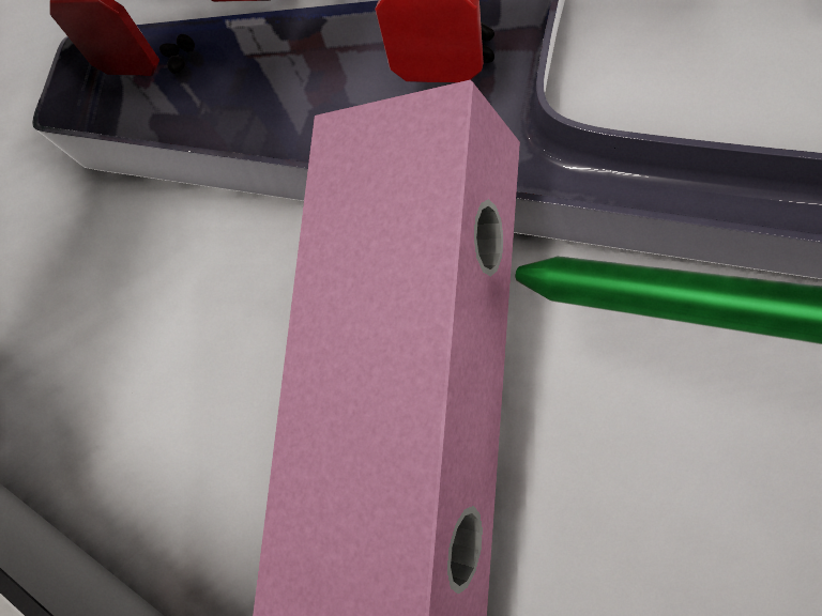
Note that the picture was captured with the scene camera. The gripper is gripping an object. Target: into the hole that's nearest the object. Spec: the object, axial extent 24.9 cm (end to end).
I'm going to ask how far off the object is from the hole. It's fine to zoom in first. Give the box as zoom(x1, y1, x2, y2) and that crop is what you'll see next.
zoom(400, 130, 630, 360)
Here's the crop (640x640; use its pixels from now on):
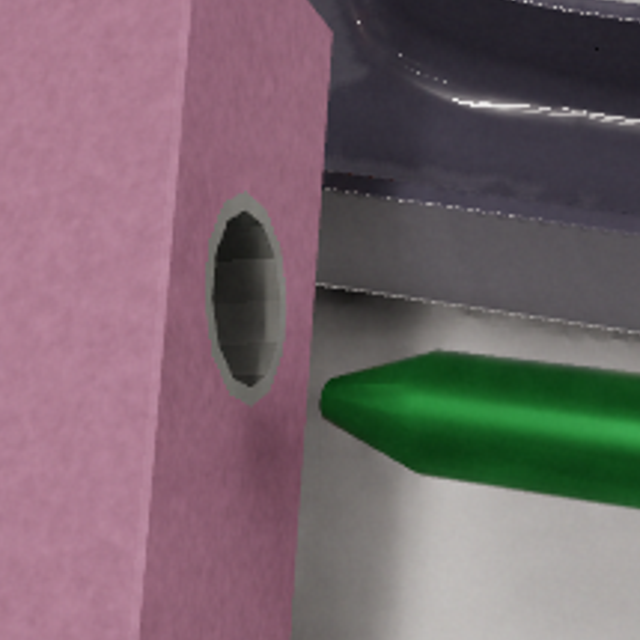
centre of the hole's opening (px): [248, 299]
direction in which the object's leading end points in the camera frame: [-0.84, -0.16, 0.52]
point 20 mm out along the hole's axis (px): [509, 284]
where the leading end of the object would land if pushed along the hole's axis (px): [242, 400]
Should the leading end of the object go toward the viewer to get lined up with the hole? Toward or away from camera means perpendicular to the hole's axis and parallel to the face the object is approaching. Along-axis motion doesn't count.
no
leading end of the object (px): [325, 398]
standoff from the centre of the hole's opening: 6.7 mm
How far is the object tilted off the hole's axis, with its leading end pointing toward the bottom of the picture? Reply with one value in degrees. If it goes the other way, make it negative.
-9
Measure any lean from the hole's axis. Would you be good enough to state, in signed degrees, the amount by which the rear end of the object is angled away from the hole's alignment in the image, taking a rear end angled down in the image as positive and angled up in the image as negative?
+9°
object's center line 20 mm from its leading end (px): [601, 436]
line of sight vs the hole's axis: 67°
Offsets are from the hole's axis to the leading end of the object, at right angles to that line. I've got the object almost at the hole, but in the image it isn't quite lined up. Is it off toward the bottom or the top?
bottom
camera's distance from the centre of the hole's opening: 11.7 cm
